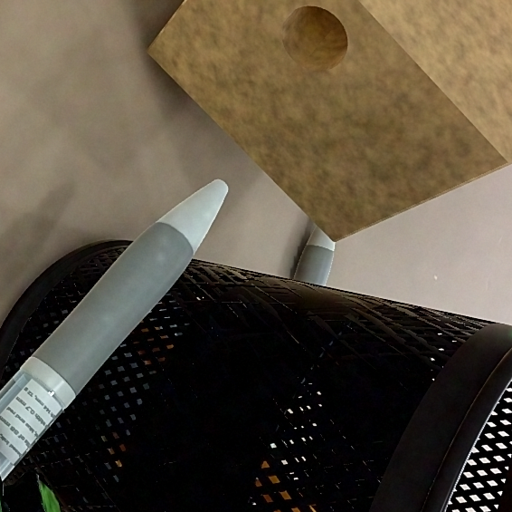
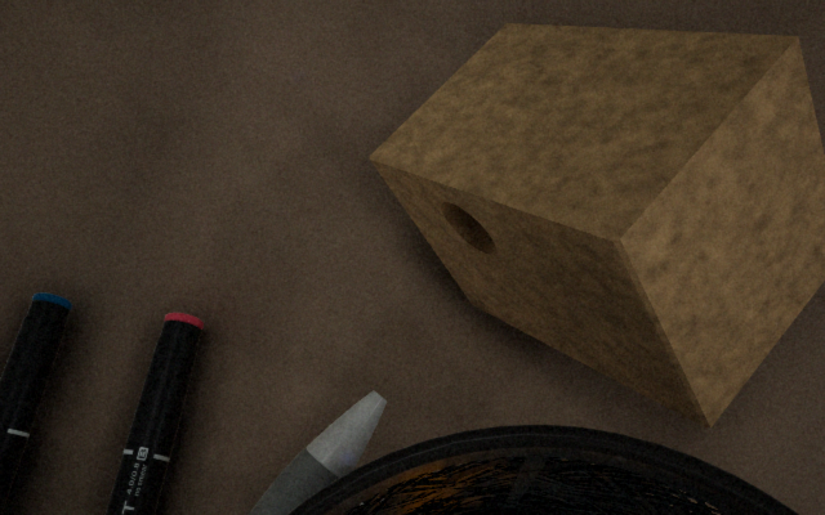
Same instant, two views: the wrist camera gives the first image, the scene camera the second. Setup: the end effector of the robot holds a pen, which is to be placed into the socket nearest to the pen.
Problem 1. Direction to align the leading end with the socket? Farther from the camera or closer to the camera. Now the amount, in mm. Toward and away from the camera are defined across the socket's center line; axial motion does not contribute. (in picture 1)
8.2 mm closer
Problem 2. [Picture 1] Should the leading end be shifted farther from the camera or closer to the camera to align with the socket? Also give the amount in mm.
8.2 mm closer
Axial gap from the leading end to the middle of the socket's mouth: 35.1 mm
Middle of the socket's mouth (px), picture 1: (313, 39)
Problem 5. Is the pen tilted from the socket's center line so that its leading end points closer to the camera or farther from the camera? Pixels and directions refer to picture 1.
Closer
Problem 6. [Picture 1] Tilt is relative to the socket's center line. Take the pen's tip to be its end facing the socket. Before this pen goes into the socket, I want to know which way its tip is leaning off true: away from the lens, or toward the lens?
Toward the lens
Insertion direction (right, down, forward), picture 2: [0.67, -0.70, 0.23]
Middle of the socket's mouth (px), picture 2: (468, 228)
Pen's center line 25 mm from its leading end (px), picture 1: (141, 275)
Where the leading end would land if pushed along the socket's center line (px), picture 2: (503, 262)
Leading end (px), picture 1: (221, 185)
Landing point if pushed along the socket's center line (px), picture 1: (309, 79)
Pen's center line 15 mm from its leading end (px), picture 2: (328, 461)
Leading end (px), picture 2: (380, 395)
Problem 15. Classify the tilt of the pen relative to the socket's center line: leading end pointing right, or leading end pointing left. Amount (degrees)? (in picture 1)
1° right
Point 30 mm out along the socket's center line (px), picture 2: (362, 340)
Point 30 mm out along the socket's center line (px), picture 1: (235, 130)
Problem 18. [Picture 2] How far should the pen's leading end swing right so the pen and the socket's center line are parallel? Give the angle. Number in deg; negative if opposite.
4
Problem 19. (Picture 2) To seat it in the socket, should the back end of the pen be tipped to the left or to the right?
left
